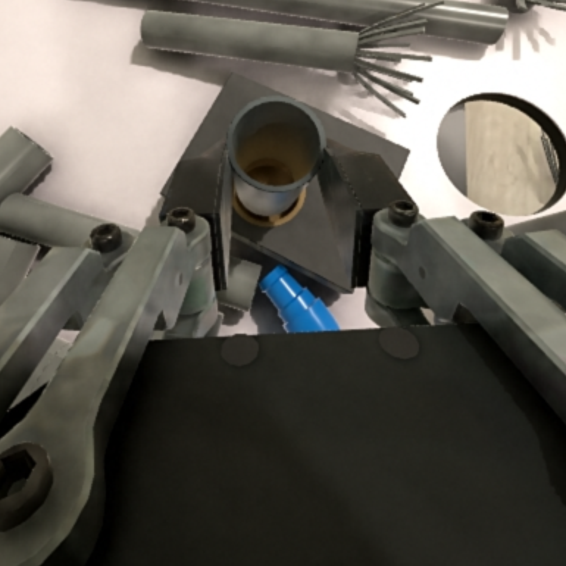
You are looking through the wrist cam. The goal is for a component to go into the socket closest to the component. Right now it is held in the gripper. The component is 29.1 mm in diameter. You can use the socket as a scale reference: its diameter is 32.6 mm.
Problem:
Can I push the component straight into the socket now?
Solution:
No. Swing the component's top 5.2° up in the image, pivoting on its lower end. Then push it straight in.
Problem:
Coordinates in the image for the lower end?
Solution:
(267, 184)
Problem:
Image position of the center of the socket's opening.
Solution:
(267, 188)
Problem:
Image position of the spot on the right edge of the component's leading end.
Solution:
(298, 184)
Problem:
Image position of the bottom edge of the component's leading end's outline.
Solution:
(267, 216)
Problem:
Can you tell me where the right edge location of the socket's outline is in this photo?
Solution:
(300, 187)
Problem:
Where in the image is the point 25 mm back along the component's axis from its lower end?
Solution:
(269, 174)
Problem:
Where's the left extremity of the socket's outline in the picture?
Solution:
(233, 188)
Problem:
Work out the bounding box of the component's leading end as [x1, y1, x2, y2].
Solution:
[236, 154, 298, 215]
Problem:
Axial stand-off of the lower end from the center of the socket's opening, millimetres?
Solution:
Can't tell exactly when looking along the axis: about 0 to 18 mm. A side view would help.
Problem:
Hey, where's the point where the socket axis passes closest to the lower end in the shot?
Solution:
(267, 183)
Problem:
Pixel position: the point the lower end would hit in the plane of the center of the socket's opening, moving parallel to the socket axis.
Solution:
(266, 188)
